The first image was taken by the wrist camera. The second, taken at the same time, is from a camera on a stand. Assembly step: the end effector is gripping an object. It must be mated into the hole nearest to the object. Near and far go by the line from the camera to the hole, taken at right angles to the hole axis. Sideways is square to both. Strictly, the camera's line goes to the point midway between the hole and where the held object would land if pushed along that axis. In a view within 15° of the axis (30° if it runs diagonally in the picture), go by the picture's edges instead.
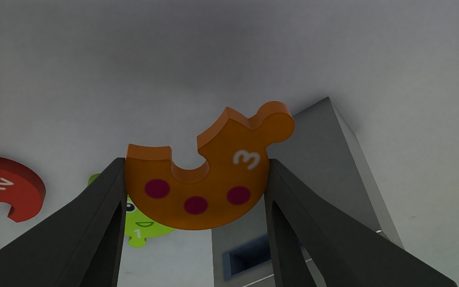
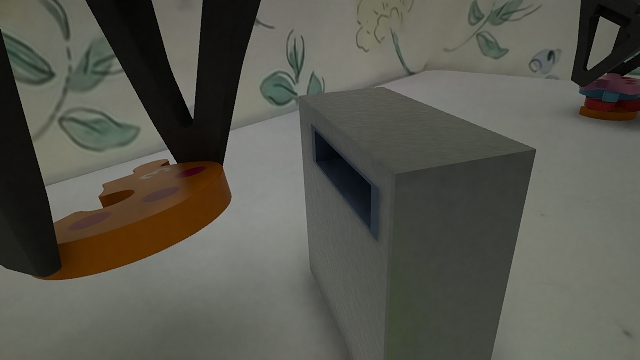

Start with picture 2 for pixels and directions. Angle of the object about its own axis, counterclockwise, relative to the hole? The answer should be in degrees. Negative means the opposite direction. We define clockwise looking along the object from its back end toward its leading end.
8
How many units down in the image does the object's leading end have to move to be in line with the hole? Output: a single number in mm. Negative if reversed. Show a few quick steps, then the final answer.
Leading end at (227, 183), hole at (337, 171)
Gap along the axis ≈ 30.7 mm
Pushed straight in, it lands at (336, 166)
Its miss has a component of 5.5 px up in the image
Scale that way ≈ 3.51 px/mm
Offset = 5.5 / 3.51 = 1.6 mm
Answer: 1.6
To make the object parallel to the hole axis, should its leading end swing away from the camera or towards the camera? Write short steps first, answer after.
Leading end at (227, 183)
30 mm back along its center line: (111, 214)
If it were straight, that would be at (102, 204)
The difference has a component of 4.9 px away from the camera
At about 1.22 px/mm, that's 4.9 / 1.22 = 4.0 mm
Its back end leans asin(4.0 / 30) = 8° that way, so its leading end points towards the camera
Answer: Away
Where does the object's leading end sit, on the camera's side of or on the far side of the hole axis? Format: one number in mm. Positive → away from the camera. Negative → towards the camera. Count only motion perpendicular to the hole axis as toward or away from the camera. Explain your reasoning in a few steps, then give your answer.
Picture 2: leading end at (227, 183), hole at (337, 171)
Picture 1: leading end at (234, 213), hole at (274, 244)
Let g be the gap along the axis, d the offset away from picture 2's camera, and s the offset downward in picture 2
s ≈ -1.6 mm
In picture 2 it looks 29.3 mm out along the axis: 0.95 g + 0.3 d = 29.3
In picture 1 it looks 0.2 mm across the axis (down is positive): -0.98 d - 0.18 s = 0.2
Solving: g = 30.8 mm, d = 0.1 mm
Answer: 0.1
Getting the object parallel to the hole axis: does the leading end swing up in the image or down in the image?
Down
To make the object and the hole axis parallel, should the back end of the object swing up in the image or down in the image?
Up
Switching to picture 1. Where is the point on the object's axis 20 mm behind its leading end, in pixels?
(204, 178)
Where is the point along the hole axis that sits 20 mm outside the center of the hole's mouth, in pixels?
(247, 223)
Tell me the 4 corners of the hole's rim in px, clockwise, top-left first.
(229, 252), (318, 211), (325, 235), (231, 276)
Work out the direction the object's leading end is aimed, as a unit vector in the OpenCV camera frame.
[0.52, 0.69, 0.51]
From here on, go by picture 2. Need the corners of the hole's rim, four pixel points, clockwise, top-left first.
(314, 129), (371, 185), (370, 229), (316, 162)
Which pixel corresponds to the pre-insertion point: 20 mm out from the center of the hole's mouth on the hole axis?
(268, 183)
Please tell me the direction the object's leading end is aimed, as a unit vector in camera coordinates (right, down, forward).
[0.96, -0.26, 0.12]
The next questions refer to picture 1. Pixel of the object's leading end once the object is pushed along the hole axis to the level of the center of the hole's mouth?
(276, 246)
